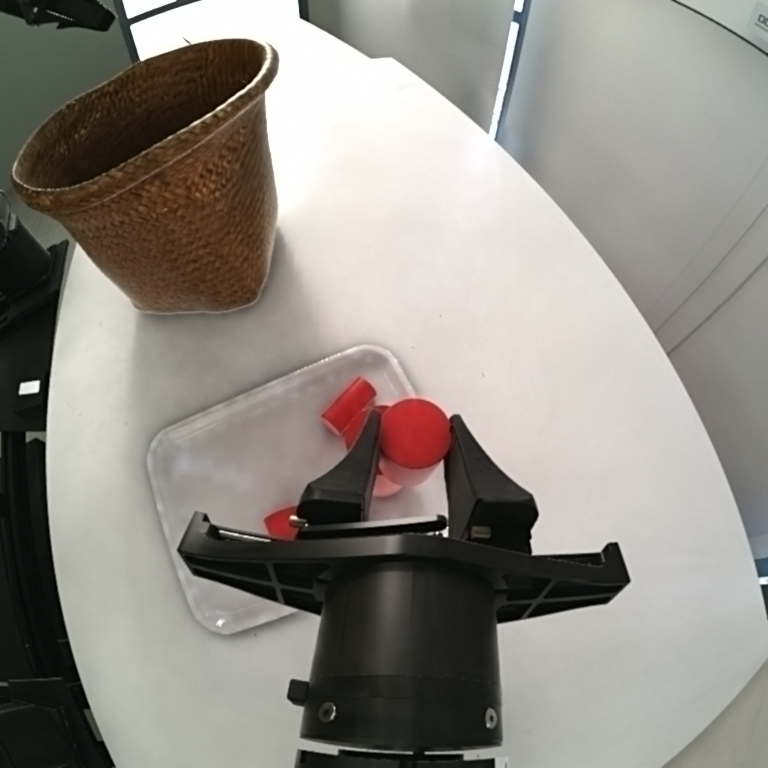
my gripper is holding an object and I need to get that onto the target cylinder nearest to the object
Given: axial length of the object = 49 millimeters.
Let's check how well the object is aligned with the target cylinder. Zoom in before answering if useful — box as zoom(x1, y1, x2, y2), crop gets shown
zoom(320, 350, 510, 540)
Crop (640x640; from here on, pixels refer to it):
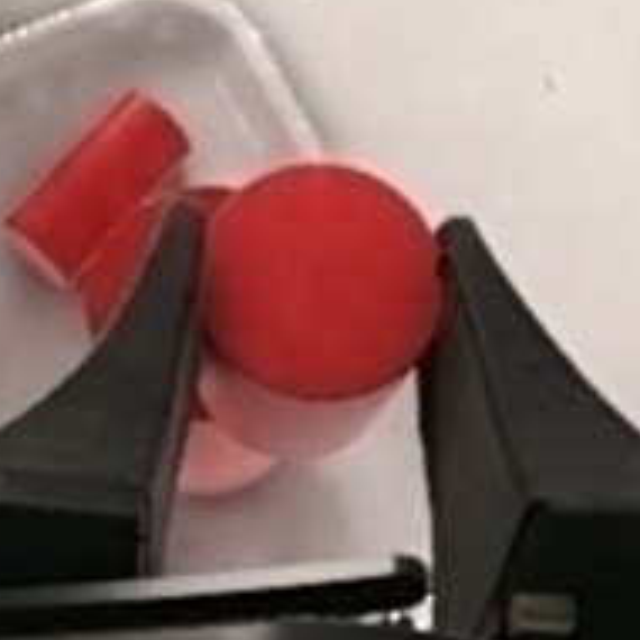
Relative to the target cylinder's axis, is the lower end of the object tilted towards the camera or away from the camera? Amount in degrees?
0°
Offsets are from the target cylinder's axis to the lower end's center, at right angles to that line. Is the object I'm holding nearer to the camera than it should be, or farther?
It's nearer than it should be.
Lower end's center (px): (295, 362)
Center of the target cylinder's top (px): (209, 299)
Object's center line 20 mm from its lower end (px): (304, 332)
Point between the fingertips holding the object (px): (315, 279)
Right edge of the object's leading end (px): (393, 378)
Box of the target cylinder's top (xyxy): [84, 183, 334, 421]
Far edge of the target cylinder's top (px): (230, 185)
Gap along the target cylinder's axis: 4.5 mm
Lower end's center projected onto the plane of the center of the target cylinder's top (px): (293, 368)
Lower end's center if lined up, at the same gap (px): (209, 292)
